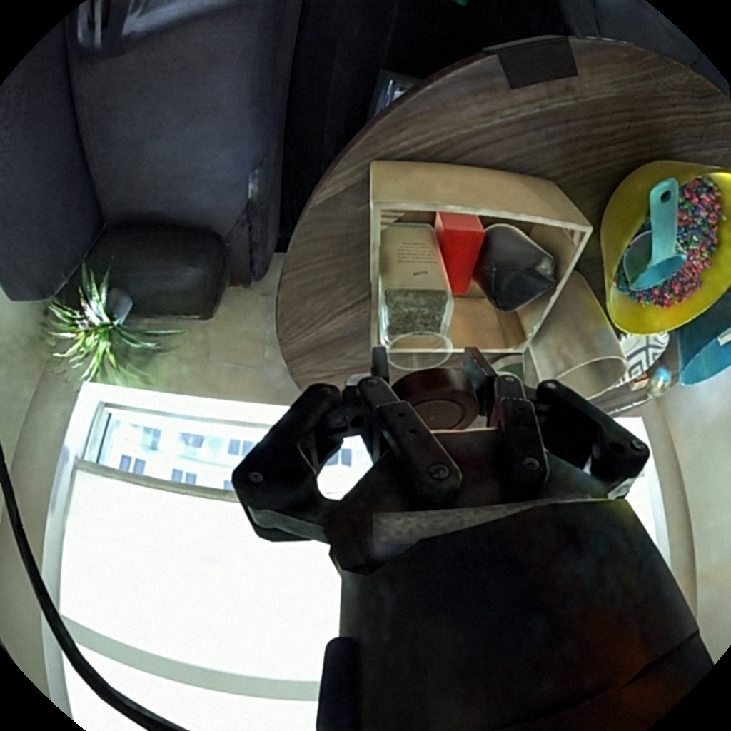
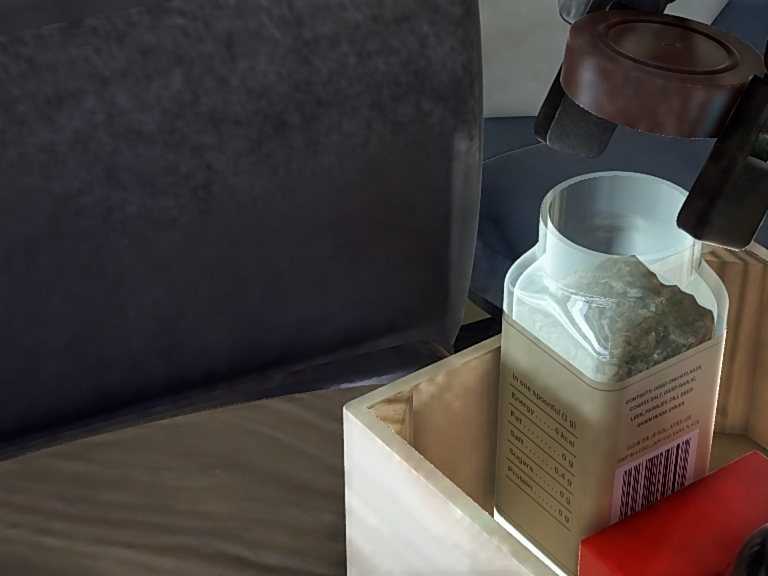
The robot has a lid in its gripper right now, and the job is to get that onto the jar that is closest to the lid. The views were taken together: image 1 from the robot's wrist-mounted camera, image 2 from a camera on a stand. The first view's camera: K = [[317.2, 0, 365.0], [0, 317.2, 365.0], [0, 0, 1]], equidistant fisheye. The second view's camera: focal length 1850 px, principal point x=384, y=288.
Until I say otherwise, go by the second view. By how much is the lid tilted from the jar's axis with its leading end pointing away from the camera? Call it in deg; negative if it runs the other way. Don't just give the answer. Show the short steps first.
If it were straight, the lid would be seen about 61° from end-on
It's seen about 69° from end-on
Its back end leans 69 - 61 = 8° further from the camera, so its leading end points nearer to the camera
Answer: -8
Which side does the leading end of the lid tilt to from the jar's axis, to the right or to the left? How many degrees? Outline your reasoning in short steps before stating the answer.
Leading end at x=656, y=96
10 mm back along its center line: x=666, y=55
If it were straight, that would be at x=660, y=57
The difference has a component of 5.6 px to the right
At about 4.55 px/mm, that's 5.6 / 4.55 = 1.2 mm
Its back end leans asin(1.2 / 10) = 7° that way, so its leading end points to the left
Answer: 7° left
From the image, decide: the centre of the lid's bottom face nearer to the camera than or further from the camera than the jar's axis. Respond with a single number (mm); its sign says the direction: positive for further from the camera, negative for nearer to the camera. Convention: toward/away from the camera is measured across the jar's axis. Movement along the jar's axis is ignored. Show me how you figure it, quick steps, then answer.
The second view: leading end at x=656, y=96, jar at x=622, y=214
The first view: leading end at x=430, y=397, jar at x=419, y=352
Let g be the gap along the axis, d the offset away from the second view's camera, and s the offset to the right in the second view
s ≈ 5.3 mm
In the second view it looks 26.9 mm out along the axis: 0.84 g + 0.54 d = 26.9
In the first view it looks 22.8 mm out along the axis: 0.82 g - 0.47 d - 0.32 s = 22.8
Solving: g = 30.9 mm, d = 1.8 mm
Answer: +1.8
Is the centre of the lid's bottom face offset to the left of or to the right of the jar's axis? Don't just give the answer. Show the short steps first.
Leading end at x=656, y=96, jar at x=622, y=214
Gap along the axis ≈ 30.8 mm
Pushed straight on, it lands at x=645, y=212
Its miss has a component of 22.8 px to the right
Scale that way ≈ 4.31 px/mm
Offset = 22.8 / 4.31 = 5.3 mm
Answer: Right
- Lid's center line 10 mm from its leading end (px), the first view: x=433, y=414
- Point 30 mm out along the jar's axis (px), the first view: x=424, y=400
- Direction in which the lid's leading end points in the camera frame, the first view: [0.01, -0.73, 0.68]
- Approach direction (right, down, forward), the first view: [0.00, -0.84, 0.54]
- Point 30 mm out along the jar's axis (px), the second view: x=632, y=102
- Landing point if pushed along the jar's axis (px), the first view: x=424, y=347
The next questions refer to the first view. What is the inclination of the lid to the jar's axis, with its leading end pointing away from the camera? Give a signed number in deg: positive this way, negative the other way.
+10
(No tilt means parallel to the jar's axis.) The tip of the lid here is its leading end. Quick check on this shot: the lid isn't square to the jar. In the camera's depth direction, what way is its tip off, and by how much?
Away from the camera, 10°
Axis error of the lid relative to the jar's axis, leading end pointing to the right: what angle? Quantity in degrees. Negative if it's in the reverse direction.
-2
